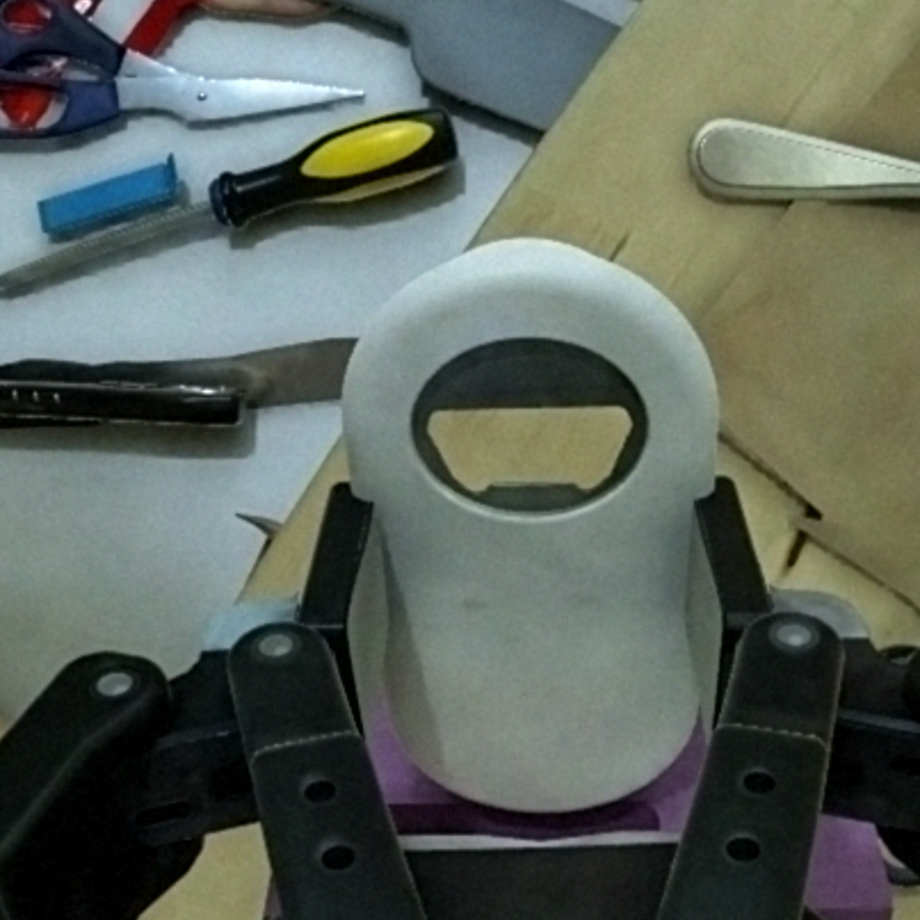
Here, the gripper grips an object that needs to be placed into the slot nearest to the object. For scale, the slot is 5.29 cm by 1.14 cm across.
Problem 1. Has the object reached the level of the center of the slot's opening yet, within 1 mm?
Yes
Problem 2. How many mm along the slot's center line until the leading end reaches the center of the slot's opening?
0.4 mm
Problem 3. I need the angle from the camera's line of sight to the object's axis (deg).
39°
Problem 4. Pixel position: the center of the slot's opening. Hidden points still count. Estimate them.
(506, 826)
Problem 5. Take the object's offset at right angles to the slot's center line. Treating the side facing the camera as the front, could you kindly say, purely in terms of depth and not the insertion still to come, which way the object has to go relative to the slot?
Toward the front
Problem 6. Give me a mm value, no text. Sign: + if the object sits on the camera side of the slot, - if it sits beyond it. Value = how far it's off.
-4.8
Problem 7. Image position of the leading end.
(546, 802)
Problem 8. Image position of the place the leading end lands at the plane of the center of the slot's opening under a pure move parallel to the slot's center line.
(546, 803)
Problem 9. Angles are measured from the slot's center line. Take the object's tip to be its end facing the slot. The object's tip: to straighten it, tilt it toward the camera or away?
Toward, by 3°.
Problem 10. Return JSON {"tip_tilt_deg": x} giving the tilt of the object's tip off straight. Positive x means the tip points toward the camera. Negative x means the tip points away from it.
{"tip_tilt_deg": -3}
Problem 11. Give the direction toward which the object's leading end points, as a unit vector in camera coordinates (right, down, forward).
[0.02, 0.74, 0.67]
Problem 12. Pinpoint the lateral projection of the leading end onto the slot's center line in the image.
(506, 825)
